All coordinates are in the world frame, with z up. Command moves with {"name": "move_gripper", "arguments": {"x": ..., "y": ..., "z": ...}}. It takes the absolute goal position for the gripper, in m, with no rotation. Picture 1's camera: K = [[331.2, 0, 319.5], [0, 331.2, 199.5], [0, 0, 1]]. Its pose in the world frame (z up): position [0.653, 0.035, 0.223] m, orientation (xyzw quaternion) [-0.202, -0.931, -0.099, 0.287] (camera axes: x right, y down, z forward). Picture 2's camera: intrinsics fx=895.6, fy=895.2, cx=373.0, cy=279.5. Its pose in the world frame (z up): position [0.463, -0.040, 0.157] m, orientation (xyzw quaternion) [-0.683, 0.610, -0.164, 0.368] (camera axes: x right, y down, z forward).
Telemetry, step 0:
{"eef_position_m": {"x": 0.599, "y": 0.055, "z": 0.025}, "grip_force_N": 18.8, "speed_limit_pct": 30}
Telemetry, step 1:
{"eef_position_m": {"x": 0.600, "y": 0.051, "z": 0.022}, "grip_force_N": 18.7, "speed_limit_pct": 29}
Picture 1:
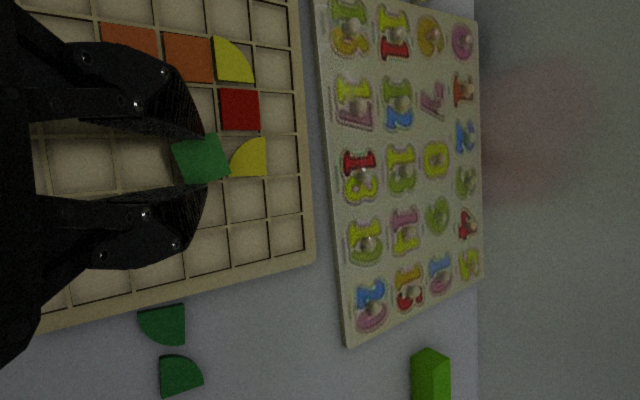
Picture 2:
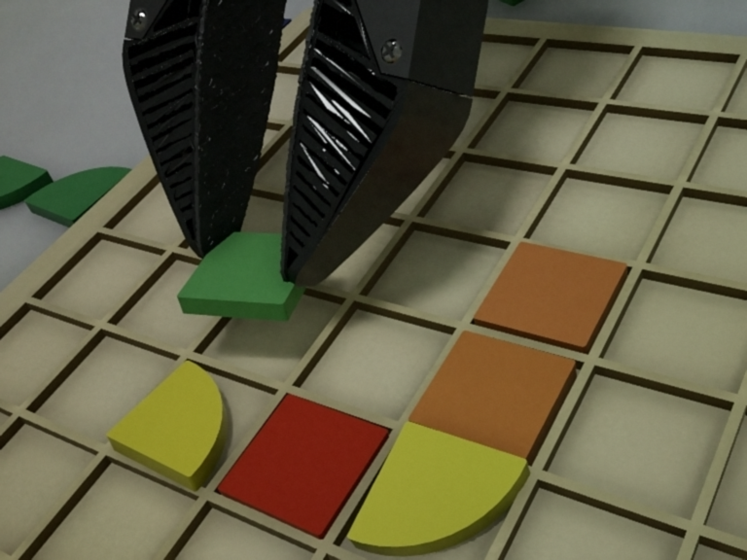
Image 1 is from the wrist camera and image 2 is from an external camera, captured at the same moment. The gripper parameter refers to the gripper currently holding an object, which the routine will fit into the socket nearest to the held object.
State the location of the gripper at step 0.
{"x": 0.599, "y": 0.055, "z": 0.025}
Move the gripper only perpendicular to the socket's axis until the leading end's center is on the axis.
{"name": "move_gripper", "arguments": {"x": 0.598, "y": 0.051, "z": 0.022}}
